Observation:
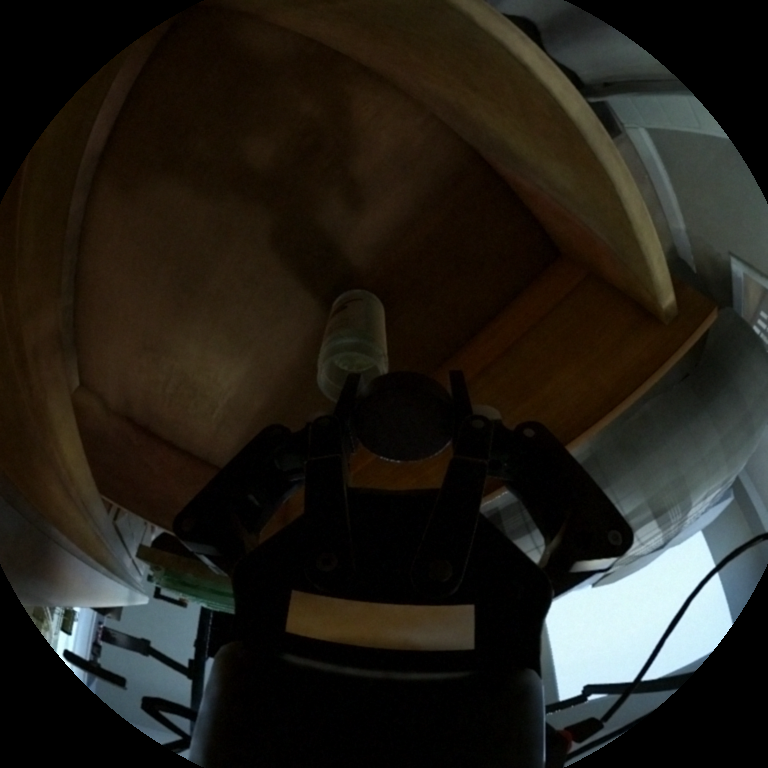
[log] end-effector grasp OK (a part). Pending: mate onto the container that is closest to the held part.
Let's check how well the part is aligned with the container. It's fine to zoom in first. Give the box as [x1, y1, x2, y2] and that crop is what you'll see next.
[260, 240, 520, 500]
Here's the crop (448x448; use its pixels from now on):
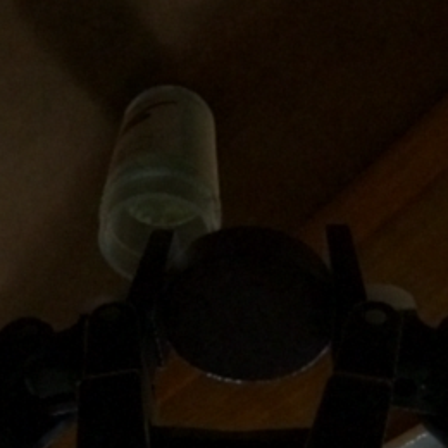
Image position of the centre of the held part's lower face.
(249, 295)
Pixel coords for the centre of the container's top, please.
(158, 243)
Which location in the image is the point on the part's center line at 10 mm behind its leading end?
(247, 321)
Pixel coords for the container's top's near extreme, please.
(153, 193)
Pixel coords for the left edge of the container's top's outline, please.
(98, 245)
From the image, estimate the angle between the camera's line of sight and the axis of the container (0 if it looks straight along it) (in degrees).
39 degrees
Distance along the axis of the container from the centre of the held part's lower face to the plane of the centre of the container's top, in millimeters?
32.7 mm
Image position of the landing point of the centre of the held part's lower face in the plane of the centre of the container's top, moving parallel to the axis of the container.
(239, 220)
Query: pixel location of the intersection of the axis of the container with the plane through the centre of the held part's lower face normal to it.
(153, 318)
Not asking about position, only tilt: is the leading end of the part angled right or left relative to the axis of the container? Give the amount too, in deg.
right, 8 degrees
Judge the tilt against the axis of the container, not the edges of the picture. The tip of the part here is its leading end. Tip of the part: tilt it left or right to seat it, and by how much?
Left by 8°
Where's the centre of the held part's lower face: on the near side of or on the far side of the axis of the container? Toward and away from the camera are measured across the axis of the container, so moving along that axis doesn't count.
near side
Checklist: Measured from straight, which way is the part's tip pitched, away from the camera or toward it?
The tip is pitched 4° away from the camera.
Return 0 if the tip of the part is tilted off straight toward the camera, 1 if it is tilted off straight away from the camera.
1
